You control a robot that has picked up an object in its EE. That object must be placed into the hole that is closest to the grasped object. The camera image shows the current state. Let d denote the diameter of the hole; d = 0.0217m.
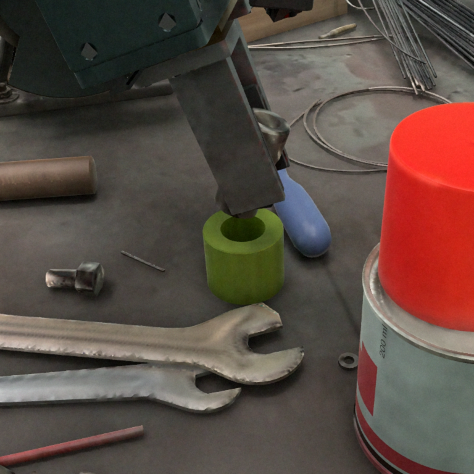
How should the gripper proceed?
Swing the object's upper end 21° left, pivoting on its bottom. Move the object 2.7 mm right and 9.2 mm to the far side. Then push it straight in.
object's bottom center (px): [235, 205]
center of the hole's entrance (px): [242, 228]
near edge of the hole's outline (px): [243, 241]
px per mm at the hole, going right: 2.1
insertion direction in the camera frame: [0.05, 0.80, 0.60]
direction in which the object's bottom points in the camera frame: [-0.30, 0.78, 0.54]
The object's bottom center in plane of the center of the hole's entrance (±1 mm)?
no
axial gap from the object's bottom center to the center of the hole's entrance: 19.9 mm
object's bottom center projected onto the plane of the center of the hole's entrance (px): [237, 240]
